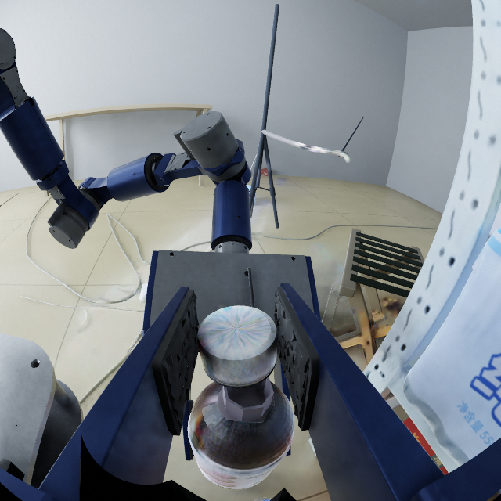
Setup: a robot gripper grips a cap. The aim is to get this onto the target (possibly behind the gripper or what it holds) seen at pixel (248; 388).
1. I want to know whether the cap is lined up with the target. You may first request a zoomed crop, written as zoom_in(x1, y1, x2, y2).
zoom_in(130, 310, 290, 470)
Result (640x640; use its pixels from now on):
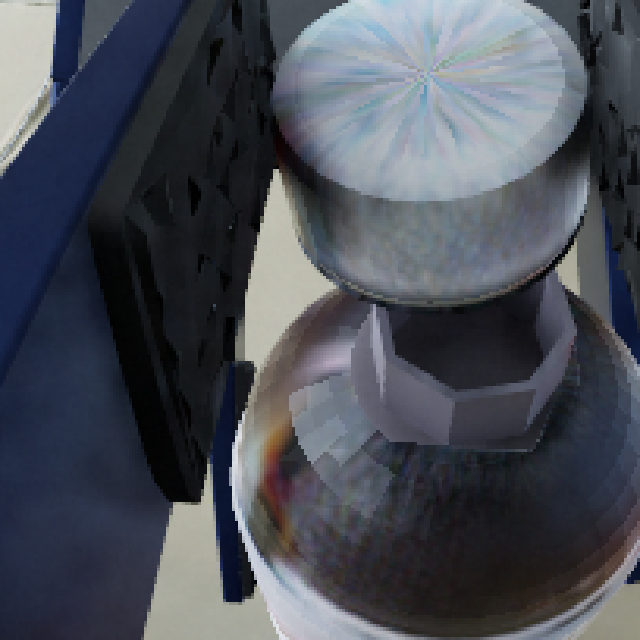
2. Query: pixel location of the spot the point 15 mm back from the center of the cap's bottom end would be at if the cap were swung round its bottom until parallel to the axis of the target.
x=448, y=102
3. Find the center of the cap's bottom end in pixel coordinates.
x=437, y=193
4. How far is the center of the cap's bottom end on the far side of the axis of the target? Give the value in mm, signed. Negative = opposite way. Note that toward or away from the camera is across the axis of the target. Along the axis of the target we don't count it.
-1.5
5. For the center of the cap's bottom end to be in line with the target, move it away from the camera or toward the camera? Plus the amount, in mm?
Away, 1.5 mm
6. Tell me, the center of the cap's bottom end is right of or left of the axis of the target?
Left
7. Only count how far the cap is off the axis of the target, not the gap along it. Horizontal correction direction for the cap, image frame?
right
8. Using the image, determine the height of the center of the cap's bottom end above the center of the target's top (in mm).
27.1 mm
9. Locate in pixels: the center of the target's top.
x=474, y=313
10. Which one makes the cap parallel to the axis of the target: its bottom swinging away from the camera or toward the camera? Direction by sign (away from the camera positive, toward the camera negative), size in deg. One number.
+1
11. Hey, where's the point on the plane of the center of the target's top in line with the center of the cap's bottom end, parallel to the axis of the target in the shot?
x=424, y=315
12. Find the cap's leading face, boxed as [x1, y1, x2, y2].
[291, 91, 585, 315]
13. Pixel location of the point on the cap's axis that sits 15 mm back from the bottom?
x=428, y=98
